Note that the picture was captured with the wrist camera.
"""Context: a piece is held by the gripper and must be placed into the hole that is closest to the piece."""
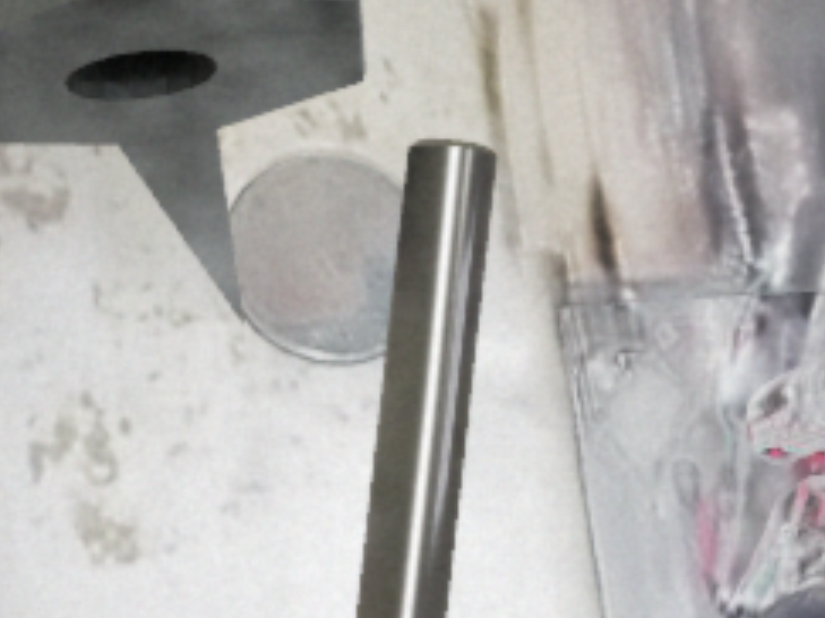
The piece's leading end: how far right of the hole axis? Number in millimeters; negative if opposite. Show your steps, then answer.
Leading end at (453, 144), hole at (141, 76)
Gap along the axis ≈ 2.8 mm
Pushed straight in, it lands at (445, 94)
Its miss has a component of 297.3 px right
Scale that way ≈ 19.72 px/mm
Offset = 297.3 / 19.72 = 15.1 mm
So: 15.1
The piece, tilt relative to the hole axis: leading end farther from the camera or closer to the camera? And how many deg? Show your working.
If it were straight, the piece would be seen about 75° from end-on
It's seen about 82° from end-on
Its tail end leans 82 - 75 = 7° farther from the camera, so its leading end points closer to the camera
So: closer, 7 deg
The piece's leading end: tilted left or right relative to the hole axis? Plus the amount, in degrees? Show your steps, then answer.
Leading end at (453, 144)
20 mm back along its center line: (415, 524)
If it were straight, that would be at (514, 520)
The difference has a component of 95.8 px left
At about 19.49 px/mm, that's 95.8 / 19.49 = 4.9 mm
Its tail end leans asin(4.9 / 20) = 14° that way, so its leading end points right
So: right, 14 deg
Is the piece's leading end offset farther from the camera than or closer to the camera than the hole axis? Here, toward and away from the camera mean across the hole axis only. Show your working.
Leading end at (453, 144), hole at (141, 76)
Gap along the axis ≈ 2.8 mm
Pushed straight in, it lands at (445, 94)
Its miss has a component of 62.7 px farther from the camera
Scale that way ≈ 5.98 px/mm
Offset = 62.7 / 5.98 = 10.5 mm
So: farther
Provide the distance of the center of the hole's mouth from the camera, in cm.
10.3 cm
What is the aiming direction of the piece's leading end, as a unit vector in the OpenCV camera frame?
[0.10, -0.99, 0.08]
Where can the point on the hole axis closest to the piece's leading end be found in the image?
(148, 131)
